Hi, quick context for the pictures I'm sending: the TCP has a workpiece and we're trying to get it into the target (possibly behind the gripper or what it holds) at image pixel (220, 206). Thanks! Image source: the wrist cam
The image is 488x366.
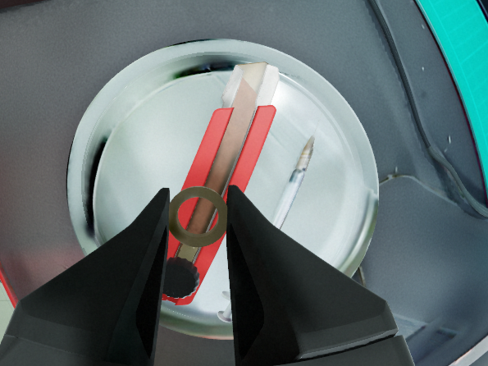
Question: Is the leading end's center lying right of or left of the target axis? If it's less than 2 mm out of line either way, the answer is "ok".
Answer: Left
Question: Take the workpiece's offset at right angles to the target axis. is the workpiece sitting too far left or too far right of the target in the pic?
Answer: too far left
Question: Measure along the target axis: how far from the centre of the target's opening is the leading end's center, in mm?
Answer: Can't tell exactly when looking along the axis: probably 15 to 29 mm. A side view would settle it.
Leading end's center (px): [198, 214]
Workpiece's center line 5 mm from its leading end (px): [197, 216]
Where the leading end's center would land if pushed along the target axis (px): [201, 204]
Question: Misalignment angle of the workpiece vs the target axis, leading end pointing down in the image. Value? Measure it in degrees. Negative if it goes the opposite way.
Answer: +7
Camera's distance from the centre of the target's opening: 13.9 cm
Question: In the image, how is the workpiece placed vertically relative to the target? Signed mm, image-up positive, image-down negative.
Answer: +0.8 mm
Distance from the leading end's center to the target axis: 8.7 mm
